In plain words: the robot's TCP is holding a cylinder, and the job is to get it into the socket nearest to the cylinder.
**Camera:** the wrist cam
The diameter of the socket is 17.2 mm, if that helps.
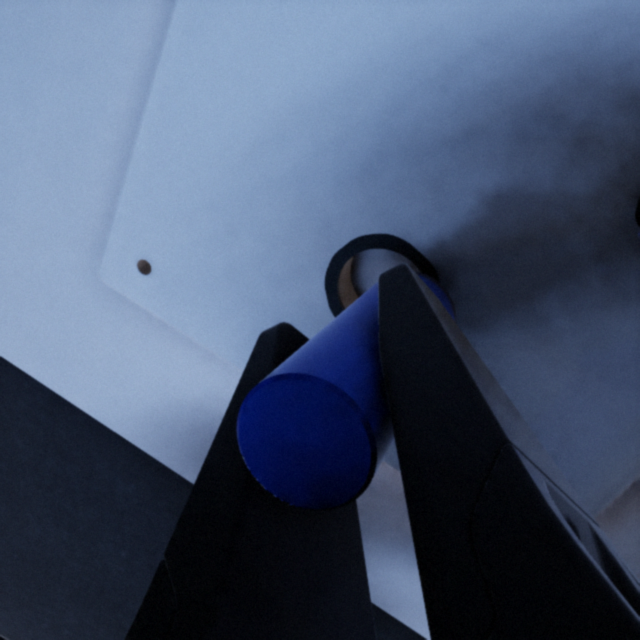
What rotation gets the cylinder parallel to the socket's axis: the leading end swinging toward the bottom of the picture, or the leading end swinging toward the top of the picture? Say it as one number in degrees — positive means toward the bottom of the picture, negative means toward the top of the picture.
-8
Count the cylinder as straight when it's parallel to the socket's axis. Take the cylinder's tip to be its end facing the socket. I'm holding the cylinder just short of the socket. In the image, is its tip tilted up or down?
Down
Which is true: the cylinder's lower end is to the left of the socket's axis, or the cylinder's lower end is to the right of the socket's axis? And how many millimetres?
6.4 mm right
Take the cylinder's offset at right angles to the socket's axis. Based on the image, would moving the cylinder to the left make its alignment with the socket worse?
No
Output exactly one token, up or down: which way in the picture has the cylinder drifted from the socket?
down
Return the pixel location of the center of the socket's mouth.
[381, 293]
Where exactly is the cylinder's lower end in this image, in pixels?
[409, 315]
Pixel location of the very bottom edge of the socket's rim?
[379, 336]
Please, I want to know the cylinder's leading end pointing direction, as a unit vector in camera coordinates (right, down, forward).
[0.35, -0.28, 0.89]
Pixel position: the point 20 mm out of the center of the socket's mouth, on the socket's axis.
[346, 342]
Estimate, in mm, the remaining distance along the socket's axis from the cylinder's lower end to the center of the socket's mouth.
4.5 mm
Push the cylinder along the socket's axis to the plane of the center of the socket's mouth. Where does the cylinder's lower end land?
[415, 305]
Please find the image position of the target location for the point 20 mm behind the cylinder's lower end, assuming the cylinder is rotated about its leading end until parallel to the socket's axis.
[377, 371]
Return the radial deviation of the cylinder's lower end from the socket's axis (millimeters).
6.5
